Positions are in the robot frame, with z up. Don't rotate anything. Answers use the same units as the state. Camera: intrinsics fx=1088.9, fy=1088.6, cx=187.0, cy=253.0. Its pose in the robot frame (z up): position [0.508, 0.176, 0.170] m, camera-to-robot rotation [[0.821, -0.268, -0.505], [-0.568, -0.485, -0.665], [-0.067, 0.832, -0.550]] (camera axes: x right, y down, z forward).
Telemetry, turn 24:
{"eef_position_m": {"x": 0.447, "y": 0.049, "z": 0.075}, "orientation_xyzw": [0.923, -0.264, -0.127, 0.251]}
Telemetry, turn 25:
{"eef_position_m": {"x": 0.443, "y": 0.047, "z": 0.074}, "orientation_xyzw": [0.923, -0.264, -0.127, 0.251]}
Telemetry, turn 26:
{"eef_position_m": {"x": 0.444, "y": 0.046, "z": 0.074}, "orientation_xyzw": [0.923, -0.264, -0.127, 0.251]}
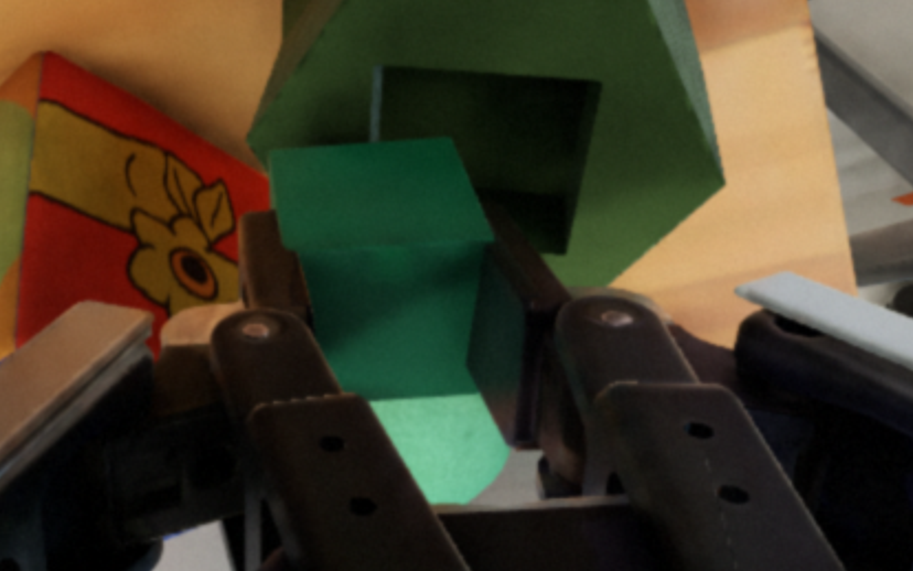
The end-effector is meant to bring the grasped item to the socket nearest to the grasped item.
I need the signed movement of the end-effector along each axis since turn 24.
{"x": -0.003, "y": -0.003, "z": -0.001}
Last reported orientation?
[0.923, -0.264, -0.127, 0.251]
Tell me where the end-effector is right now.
{"x": 0.444, "y": 0.046, "z": 0.074}
